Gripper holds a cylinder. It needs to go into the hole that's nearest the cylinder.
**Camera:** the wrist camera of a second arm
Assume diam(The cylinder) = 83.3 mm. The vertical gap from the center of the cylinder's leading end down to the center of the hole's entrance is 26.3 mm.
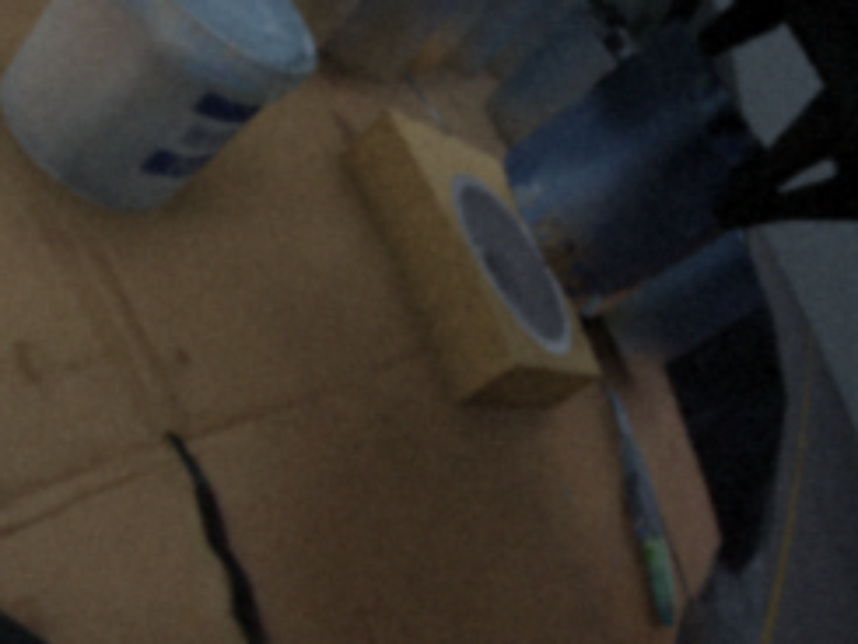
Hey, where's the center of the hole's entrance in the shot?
(514, 260)
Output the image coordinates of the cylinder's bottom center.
(552, 232)
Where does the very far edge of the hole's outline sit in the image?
(533, 246)
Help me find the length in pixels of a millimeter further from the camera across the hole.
0.6
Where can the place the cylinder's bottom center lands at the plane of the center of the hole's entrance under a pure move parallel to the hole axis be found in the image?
(512, 264)
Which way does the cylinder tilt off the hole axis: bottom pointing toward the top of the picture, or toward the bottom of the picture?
up
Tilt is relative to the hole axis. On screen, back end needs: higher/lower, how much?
Higher, 5°
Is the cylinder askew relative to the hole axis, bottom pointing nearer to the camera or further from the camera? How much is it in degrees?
nearer, 1°
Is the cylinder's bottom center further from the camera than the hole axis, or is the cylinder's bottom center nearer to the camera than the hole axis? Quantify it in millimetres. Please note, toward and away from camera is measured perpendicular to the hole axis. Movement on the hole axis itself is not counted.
Can't tell exactly from this view: probably between 20.0 mm nearer and 4.0 mm further. A closer look or another angle would help.
